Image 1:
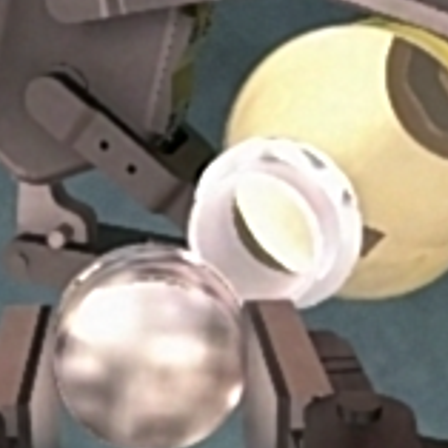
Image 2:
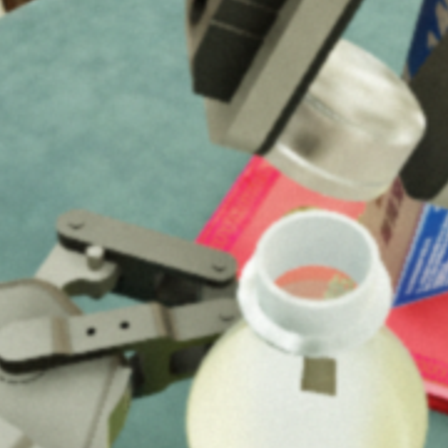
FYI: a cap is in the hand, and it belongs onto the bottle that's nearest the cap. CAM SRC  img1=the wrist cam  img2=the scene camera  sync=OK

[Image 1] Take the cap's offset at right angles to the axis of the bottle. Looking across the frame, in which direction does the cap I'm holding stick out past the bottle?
To the left.
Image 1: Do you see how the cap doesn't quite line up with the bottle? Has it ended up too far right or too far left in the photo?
It's ended up too far left.
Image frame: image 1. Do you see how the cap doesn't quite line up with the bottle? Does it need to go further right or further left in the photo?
It needs to go further right.
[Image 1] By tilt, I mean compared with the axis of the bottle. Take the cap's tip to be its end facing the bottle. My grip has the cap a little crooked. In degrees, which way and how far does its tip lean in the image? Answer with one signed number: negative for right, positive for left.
26°
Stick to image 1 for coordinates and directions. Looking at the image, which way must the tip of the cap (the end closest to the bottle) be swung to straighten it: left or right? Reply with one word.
right
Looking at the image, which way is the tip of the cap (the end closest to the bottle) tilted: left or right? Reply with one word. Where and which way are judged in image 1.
left
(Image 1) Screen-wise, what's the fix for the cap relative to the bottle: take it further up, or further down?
Take it further up on the screen.
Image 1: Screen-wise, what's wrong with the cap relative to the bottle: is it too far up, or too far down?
It's too far down on the screen.
